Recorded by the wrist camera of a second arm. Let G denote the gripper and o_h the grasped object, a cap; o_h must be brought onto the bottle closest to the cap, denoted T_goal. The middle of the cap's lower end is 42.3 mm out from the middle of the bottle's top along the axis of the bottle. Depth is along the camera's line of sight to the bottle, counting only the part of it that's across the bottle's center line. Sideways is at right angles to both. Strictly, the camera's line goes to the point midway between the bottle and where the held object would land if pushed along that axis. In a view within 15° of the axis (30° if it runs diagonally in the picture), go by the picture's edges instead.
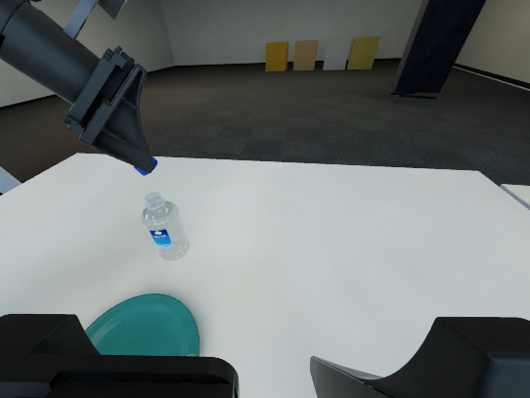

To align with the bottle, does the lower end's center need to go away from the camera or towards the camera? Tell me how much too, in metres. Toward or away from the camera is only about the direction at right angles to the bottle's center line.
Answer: Hard to tell from this view: somewhere between 0.0100 m towards and 0.0020 m away. I'd look again from closer, or from another side.
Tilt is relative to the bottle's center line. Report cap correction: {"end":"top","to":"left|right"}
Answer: {"end":"top","to":"right"}
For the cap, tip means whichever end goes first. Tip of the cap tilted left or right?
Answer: Right
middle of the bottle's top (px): [152, 196]
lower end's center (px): [149, 168]
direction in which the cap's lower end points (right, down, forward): [0.46, 0.54, 0.70]
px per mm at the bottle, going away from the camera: 0.3
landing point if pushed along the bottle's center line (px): [159, 191]
